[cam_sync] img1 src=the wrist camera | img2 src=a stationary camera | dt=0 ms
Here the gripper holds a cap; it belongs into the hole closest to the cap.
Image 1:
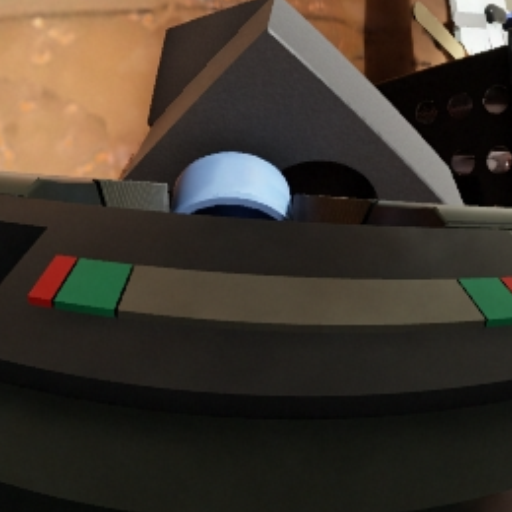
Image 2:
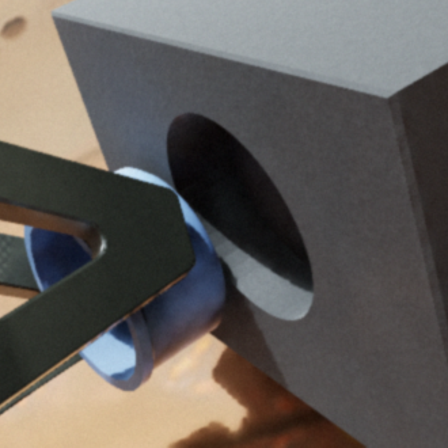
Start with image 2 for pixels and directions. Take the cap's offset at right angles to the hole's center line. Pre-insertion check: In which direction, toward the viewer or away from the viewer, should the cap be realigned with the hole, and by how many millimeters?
Toward the viewer, 25.0 mm
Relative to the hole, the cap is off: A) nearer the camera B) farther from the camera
B
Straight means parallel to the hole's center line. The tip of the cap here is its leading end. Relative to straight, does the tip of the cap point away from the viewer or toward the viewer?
away
